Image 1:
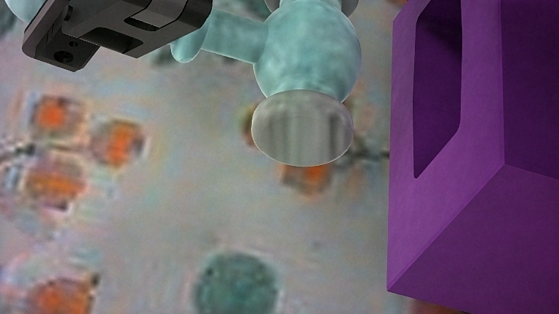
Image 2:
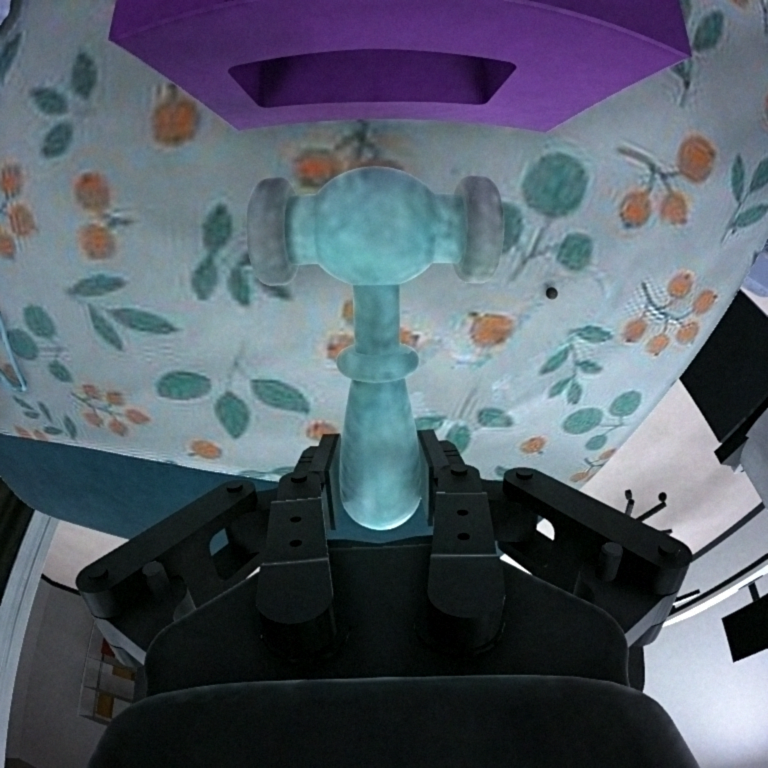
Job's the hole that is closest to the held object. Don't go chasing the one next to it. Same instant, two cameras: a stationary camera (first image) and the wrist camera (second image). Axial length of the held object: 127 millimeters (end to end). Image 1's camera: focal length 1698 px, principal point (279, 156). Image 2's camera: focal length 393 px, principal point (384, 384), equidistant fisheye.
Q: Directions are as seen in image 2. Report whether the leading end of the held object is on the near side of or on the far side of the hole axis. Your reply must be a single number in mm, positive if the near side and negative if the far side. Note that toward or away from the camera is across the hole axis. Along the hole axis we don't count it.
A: -13.0
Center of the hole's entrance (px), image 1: (436, 70)
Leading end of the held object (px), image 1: (356, 73)
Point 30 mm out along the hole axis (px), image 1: (357, 46)
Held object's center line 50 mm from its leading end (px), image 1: (222, 32)
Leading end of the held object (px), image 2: (374, 167)
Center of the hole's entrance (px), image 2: (372, 79)
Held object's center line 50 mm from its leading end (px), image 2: (376, 326)
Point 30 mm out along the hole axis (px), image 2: (373, 177)
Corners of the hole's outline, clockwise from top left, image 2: (221, 65), (522, 61), (483, 107), (262, 110)
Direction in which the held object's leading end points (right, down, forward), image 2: [-0.01, -0.94, -0.34]
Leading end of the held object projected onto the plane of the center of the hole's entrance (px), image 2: (373, 95)
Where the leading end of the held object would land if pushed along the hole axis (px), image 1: (420, 92)
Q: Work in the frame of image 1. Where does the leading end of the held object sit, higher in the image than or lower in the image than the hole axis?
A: Lower
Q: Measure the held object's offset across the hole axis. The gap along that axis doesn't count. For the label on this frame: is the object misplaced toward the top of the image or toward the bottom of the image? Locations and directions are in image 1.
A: Bottom
